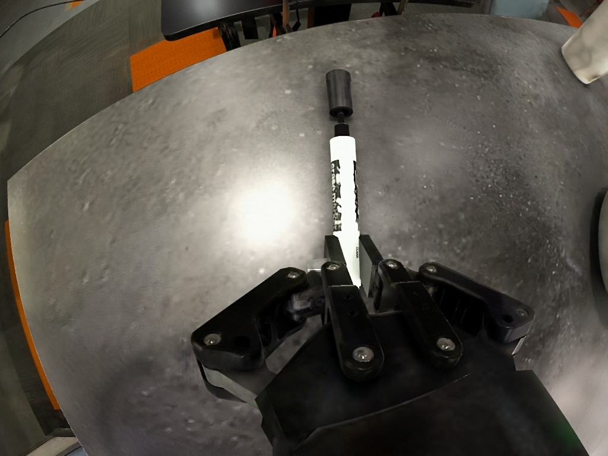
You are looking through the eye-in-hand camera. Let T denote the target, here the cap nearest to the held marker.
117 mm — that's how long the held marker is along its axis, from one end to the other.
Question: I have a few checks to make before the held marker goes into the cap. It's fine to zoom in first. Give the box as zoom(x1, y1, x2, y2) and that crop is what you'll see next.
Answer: zoom(290, 80, 390, 180)
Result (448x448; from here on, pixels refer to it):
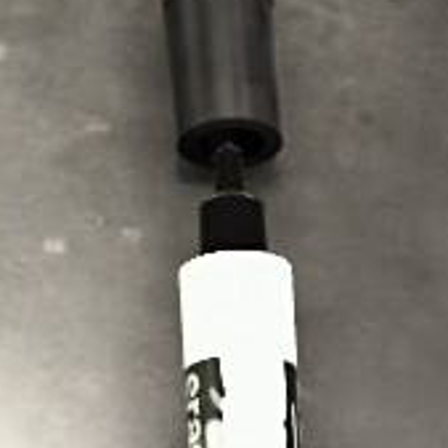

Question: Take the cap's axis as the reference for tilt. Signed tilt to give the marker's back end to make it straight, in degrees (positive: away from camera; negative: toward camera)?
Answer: -2°

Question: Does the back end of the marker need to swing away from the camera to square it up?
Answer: No

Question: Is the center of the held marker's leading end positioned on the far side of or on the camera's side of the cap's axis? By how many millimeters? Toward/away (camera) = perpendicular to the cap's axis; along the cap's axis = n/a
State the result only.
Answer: 5.2 mm to the camera's side

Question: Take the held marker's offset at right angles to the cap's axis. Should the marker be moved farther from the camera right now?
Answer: Yes

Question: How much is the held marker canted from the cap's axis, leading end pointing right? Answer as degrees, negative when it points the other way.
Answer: +1
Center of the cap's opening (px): [230, 144]
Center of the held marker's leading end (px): [226, 142]
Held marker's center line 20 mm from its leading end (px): [234, 265]
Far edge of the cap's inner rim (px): [231, 161]
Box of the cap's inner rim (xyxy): [195, 127, 264, 161]
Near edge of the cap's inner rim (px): [228, 127]
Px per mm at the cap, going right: 6.6
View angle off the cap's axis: 60°
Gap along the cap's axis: 2.5 mm
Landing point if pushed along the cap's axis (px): [225, 127]
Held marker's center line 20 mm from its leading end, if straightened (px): [236, 263]
